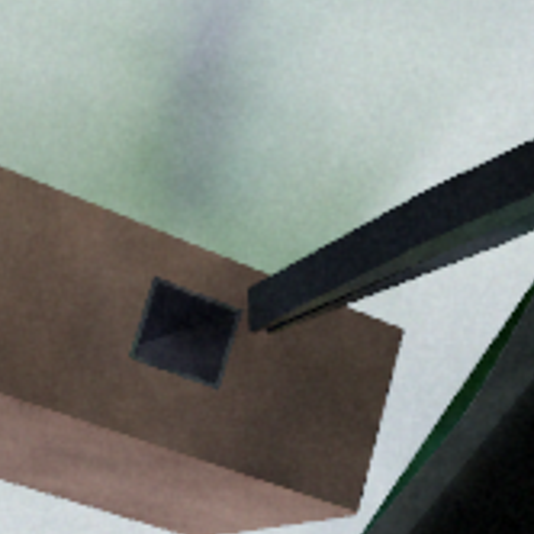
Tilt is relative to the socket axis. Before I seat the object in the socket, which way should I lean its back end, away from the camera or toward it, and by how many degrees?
Toward the camera, by 4 degrees.

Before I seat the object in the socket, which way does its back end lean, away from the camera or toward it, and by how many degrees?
Away from the camera, by 4 degrees.

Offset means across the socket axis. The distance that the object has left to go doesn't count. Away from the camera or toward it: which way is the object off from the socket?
toward

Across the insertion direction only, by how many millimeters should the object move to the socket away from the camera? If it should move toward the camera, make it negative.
+5 mm

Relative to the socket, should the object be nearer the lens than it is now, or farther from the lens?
Farther

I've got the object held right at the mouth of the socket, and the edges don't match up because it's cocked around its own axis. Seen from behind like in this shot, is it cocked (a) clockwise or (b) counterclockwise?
b

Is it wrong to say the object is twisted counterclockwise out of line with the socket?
No

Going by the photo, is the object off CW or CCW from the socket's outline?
It's off 17° CCW.

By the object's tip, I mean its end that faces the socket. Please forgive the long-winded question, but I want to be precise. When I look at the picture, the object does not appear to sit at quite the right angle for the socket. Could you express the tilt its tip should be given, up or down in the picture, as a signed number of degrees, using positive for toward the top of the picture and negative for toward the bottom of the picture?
+4°
